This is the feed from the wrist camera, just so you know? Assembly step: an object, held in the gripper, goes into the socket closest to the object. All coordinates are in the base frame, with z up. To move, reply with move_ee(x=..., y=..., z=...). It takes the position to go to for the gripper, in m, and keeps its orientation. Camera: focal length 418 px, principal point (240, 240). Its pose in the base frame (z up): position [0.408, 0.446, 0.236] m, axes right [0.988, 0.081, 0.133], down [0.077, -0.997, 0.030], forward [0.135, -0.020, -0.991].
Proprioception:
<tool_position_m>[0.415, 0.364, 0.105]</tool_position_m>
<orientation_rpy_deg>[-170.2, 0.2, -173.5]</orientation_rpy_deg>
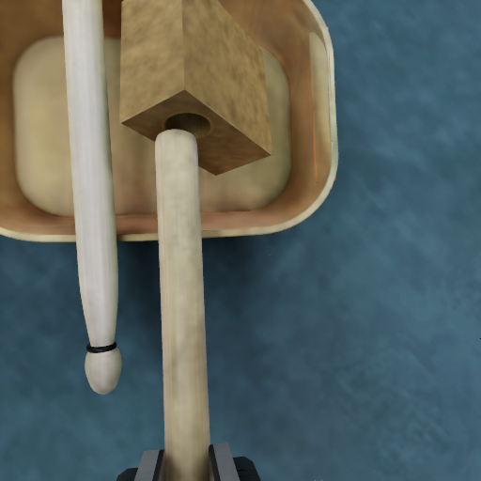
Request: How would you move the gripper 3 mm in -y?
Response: move_ee(x=0.415, y=0.361, z=0.105)

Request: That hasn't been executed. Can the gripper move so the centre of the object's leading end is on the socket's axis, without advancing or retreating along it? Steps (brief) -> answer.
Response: Now at [0.415, 0.364, 0.105]
Move by [0.005, 0.000, 0.000]
x: 0.415 + 0.005 = 0.420
y: 0.364 + 0.000 = 0.364
z: 0.105 + 0.000 = 0.105
Final answer: move_ee(x=0.420, y=0.364, z=0.105)
